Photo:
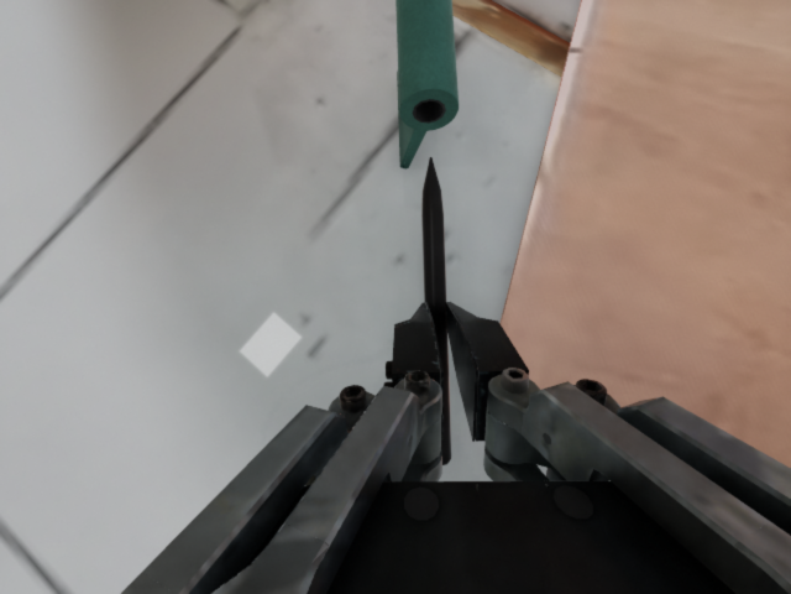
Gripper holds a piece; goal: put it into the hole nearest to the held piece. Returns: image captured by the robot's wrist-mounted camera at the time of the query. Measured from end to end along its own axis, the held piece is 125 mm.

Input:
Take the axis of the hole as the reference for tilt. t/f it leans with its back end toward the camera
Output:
false

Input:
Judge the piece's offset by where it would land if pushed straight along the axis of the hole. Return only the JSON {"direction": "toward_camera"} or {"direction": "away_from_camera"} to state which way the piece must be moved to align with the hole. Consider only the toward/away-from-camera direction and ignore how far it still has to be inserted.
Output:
{"direction": "away_from_camera"}
